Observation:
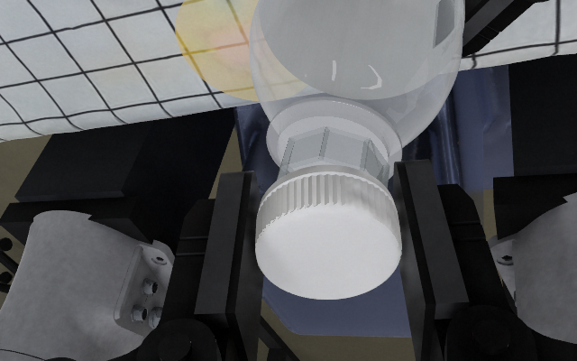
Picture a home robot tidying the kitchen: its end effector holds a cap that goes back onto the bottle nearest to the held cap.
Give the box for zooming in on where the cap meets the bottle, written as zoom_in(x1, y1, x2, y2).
zoom_in(230, 110, 430, 310)
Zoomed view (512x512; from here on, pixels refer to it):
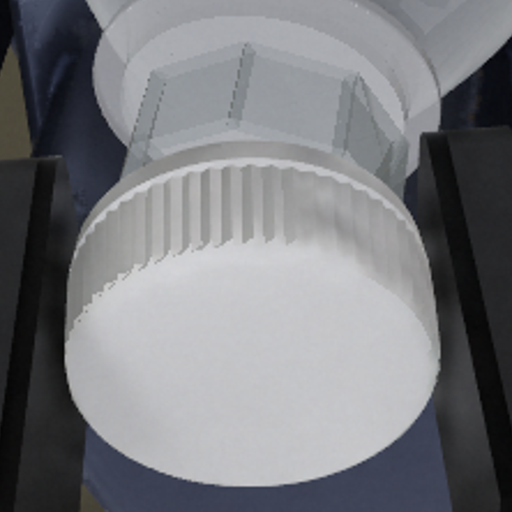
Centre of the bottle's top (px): [253, 214]
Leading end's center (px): [247, 269]
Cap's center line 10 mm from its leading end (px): [250, 362]
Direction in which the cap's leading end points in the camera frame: [0.02, -0.68, 0.73]
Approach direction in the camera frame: [0.20, -0.77, 0.60]
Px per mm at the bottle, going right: 12.0
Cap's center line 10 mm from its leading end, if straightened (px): [227, 371]
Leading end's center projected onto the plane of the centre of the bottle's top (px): [254, 233]
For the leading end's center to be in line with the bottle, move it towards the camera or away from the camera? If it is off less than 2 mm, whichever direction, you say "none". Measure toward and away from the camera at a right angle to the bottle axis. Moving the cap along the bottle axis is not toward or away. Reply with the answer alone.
Towards
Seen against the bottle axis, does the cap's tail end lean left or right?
Right
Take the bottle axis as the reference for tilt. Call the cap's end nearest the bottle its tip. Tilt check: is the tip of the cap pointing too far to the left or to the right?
left
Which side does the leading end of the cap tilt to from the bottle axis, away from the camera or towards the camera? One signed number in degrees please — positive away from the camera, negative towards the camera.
9.7
